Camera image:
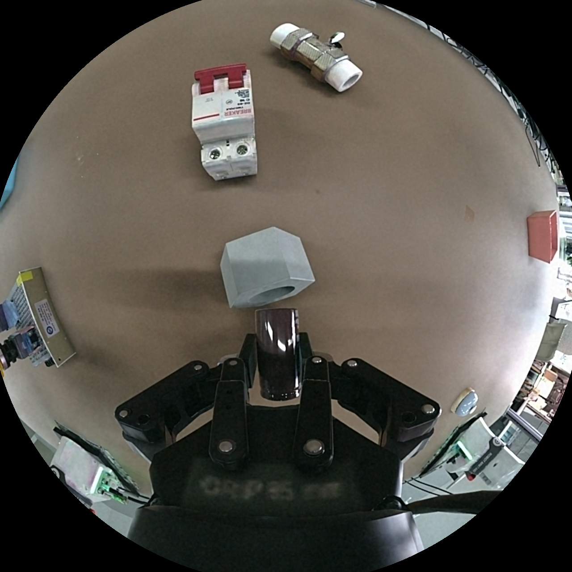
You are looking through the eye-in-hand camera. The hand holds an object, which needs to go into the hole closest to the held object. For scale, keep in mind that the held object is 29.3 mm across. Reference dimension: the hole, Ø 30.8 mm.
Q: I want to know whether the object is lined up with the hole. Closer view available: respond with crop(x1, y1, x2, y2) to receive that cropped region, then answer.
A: crop(180, 220, 380, 420)
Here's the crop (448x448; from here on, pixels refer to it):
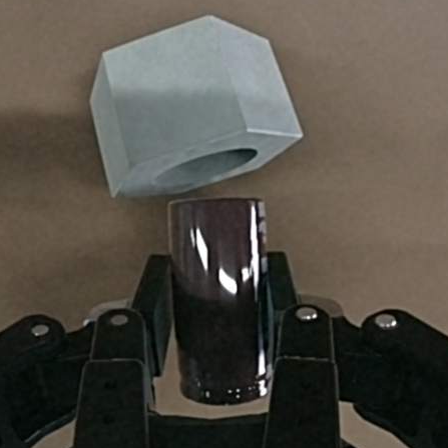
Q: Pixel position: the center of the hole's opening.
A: (205, 168)
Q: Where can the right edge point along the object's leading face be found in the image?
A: (264, 197)
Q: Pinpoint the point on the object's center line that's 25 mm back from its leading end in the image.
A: (220, 281)
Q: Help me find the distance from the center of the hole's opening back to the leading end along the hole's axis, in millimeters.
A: 7.7
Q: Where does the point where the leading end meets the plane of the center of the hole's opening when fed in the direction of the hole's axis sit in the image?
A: (208, 176)
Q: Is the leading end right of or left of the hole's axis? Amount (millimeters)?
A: 0.2 mm right
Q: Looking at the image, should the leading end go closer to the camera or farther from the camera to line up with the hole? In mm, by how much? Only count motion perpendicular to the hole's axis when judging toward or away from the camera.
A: 12.5 mm closer
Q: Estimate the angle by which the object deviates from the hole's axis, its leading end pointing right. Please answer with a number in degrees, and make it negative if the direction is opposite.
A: 14
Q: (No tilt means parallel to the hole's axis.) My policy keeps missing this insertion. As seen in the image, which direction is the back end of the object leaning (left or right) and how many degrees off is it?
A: Left, 14 degrees
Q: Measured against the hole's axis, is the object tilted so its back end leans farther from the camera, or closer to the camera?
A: farther
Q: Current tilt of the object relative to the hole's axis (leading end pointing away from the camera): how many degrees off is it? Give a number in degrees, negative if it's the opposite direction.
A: -5
